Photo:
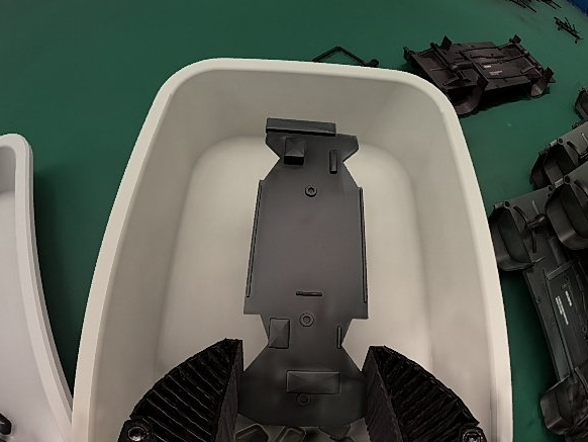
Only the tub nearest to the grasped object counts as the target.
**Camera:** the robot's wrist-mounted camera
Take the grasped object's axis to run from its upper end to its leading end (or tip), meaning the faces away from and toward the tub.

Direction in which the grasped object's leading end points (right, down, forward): [-0.09, 0.58, 0.81]
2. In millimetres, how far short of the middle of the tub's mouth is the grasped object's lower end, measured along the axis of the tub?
Hard to tell from nearly end-on: roughly 0 to 12 mm. A look from the side would settle it.
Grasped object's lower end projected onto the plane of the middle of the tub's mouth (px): (307, 260)
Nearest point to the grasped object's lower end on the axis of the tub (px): (303, 273)
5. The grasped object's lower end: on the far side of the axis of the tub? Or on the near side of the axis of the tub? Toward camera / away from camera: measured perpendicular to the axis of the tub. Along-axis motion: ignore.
Far side
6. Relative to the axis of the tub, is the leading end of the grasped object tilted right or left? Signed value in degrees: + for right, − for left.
-1.2
